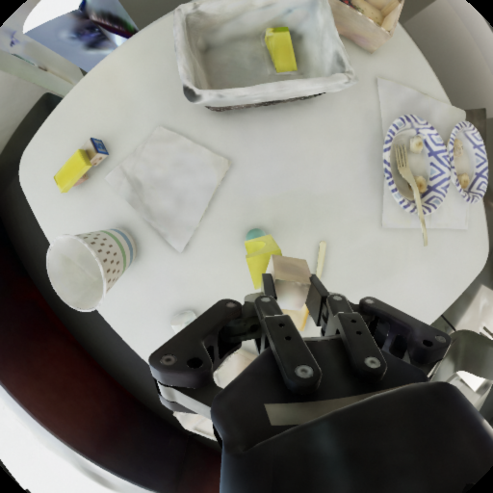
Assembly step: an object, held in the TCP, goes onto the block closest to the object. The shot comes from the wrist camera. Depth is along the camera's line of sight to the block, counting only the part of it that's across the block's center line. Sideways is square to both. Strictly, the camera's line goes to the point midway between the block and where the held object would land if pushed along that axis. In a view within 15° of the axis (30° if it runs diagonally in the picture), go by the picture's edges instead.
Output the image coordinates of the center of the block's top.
[267, 270]

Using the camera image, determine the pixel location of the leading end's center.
[283, 270]

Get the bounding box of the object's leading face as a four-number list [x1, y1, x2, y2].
[262, 253, 306, 285]

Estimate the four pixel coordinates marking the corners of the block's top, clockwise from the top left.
[245, 258], [280, 248], [288, 280], [254, 290]

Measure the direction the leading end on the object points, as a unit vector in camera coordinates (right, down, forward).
[-0.01, -0.55, 0.83]

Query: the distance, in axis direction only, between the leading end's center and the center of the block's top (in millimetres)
8.1

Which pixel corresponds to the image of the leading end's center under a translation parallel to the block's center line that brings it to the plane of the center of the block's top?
[282, 267]

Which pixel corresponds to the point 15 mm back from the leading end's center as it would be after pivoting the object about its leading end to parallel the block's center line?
[287, 278]

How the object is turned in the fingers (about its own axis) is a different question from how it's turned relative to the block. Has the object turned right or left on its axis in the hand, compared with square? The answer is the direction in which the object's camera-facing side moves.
Right

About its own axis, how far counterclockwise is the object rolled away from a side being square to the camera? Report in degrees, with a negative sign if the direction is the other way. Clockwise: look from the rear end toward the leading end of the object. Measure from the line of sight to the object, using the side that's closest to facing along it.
-26

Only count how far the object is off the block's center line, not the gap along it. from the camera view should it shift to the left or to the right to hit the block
to the left

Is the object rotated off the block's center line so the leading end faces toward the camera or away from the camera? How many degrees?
17° toward

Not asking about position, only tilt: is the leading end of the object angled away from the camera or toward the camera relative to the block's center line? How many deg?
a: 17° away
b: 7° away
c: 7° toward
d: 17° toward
d

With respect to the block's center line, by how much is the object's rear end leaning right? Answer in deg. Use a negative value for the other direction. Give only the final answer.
-9

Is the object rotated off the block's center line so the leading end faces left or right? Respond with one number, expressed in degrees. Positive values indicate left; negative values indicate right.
-9

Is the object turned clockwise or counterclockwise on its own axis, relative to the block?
Clockwise

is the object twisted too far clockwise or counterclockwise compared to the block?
clockwise
